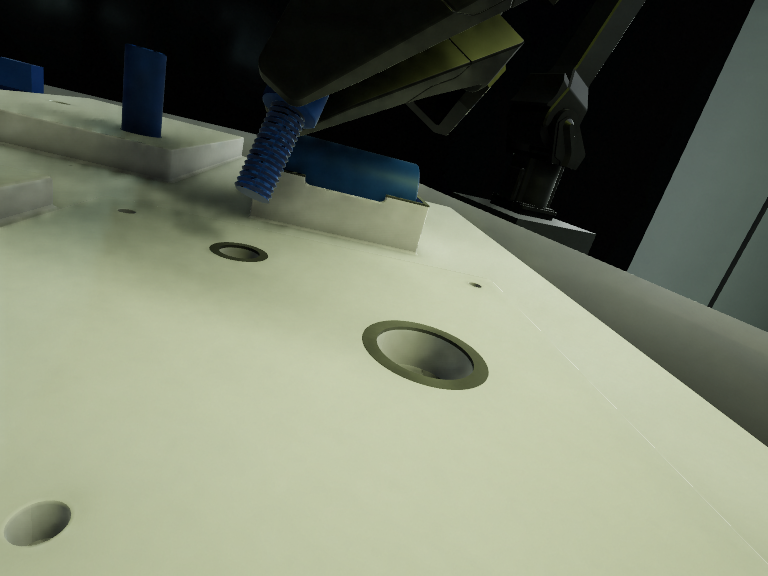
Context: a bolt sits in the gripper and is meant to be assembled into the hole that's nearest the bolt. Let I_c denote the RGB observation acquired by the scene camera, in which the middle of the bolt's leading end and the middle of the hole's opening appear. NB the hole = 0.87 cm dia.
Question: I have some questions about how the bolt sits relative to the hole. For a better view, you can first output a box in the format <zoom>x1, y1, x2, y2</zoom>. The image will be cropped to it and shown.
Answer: <zoom>130, 80, 390, 340</zoom>
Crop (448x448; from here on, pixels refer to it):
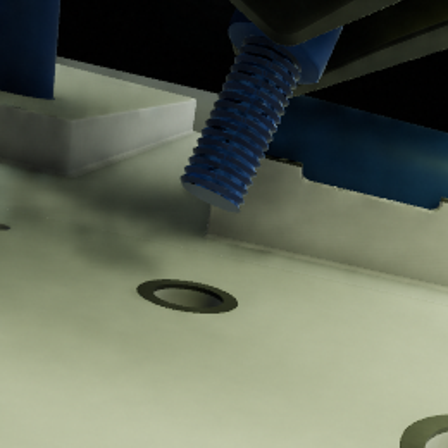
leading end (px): (209, 197)
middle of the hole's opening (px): (188, 295)
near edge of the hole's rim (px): (186, 306)
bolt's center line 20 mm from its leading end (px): (272, 57)
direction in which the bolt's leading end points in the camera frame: [-0.37, 0.92, -0.13]
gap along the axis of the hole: 13 mm
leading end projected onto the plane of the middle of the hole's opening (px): (194, 296)
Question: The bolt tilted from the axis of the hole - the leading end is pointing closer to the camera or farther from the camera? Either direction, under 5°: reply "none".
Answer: closer
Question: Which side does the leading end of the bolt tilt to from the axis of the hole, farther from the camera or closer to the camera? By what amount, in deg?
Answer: closer, 23°
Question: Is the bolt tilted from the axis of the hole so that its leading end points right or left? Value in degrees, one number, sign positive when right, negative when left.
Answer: -15
